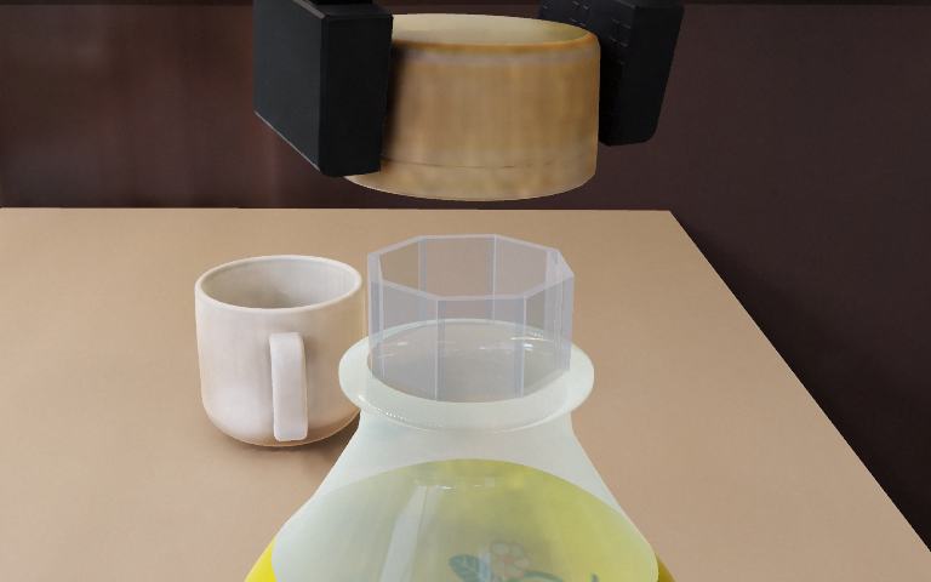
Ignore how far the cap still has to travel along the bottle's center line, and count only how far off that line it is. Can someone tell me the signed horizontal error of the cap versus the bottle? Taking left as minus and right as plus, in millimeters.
-0.9 mm
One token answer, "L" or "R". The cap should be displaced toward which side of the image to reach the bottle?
R
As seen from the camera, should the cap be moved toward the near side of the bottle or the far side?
near
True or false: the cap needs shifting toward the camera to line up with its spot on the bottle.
True
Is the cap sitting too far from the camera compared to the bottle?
Yes
